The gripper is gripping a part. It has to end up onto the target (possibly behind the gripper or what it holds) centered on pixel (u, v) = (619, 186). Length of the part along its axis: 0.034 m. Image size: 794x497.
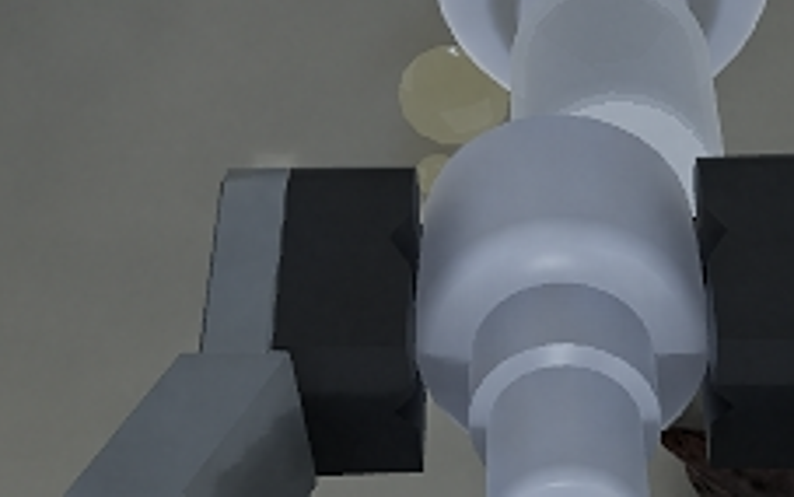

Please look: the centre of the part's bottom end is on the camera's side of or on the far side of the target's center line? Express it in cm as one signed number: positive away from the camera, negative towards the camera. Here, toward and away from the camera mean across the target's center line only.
0.29

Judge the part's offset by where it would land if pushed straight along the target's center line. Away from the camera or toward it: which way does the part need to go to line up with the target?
toward

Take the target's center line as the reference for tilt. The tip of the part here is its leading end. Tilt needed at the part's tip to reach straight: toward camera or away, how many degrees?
Away, 3°

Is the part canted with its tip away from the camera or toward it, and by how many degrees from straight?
Tip toward the camera, 3°
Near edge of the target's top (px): (615, 94)
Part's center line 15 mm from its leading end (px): (561, 350)
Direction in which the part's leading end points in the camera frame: [0.04, -0.36, 0.93]
